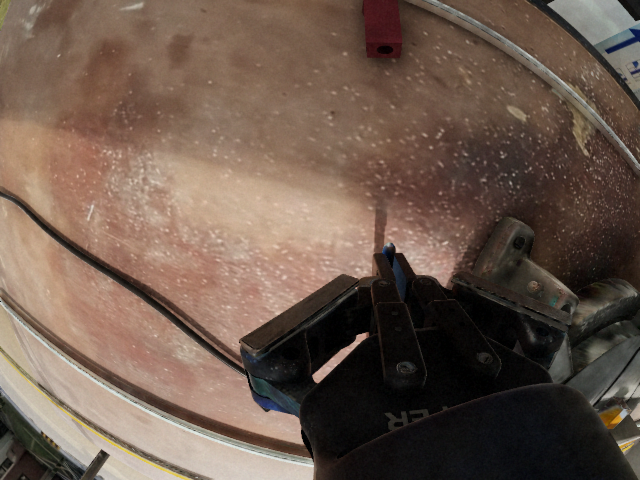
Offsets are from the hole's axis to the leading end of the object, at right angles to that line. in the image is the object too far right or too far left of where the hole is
too far right
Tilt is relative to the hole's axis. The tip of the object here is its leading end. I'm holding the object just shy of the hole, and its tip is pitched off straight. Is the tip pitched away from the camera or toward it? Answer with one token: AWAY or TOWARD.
TOWARD
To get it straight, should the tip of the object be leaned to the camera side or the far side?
Lean it 28° to the far side.
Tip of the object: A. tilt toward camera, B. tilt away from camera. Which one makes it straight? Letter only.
B
